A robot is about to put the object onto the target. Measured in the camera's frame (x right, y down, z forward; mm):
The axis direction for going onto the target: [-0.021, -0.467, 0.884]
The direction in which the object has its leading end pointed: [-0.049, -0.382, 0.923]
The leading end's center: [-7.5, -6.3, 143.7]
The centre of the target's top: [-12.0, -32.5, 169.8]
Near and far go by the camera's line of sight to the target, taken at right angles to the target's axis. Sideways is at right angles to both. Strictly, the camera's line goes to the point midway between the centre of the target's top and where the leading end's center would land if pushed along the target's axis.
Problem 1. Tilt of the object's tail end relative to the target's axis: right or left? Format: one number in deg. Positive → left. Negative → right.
-1
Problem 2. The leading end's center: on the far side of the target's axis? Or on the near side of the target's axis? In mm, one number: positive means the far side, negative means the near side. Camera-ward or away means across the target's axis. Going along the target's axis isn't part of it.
11
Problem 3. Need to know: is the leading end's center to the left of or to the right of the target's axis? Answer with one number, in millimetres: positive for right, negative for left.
5
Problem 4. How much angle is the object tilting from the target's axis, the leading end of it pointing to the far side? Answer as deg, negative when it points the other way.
6
